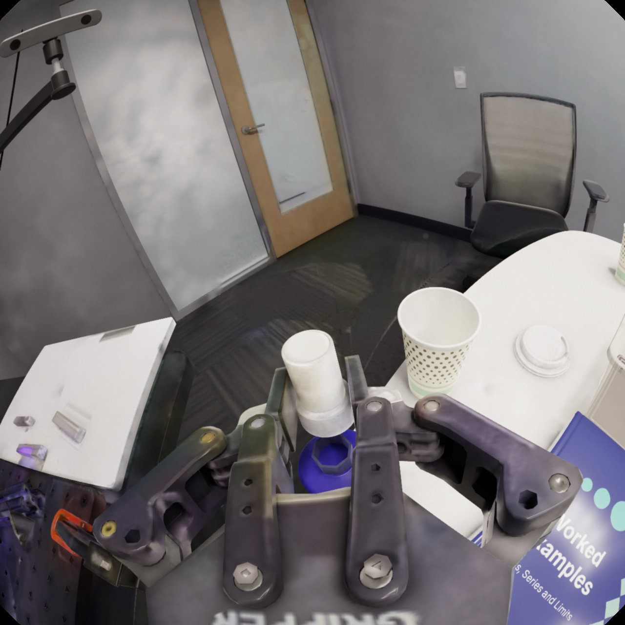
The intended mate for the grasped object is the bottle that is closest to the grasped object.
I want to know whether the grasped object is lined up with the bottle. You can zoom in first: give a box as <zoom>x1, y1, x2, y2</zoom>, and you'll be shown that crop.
<zoom>250, 330, 420, 500</zoom>
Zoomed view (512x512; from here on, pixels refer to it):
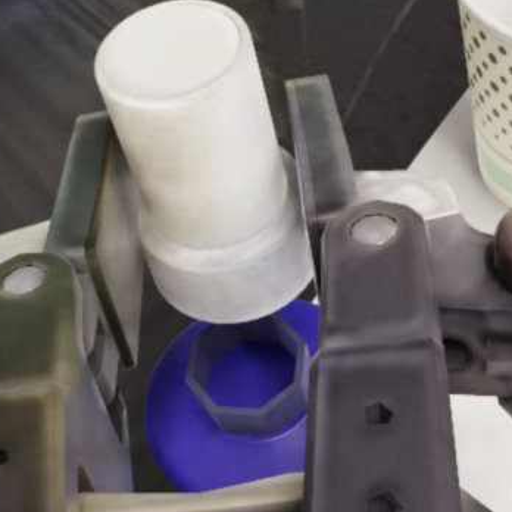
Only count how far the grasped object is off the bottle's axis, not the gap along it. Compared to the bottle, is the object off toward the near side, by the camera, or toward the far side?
Toward the far side, 7.6 mm.
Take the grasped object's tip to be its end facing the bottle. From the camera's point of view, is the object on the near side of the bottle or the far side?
The far side.
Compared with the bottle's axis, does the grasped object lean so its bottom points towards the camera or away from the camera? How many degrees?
Towards, 4 deg
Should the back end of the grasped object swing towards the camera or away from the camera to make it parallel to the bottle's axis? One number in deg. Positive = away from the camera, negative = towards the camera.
-4
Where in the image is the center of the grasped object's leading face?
(235, 252)
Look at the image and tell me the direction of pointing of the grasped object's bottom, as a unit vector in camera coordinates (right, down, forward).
[0.22, 0.81, 0.55]
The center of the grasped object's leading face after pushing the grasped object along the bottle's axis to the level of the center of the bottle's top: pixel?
(259, 318)
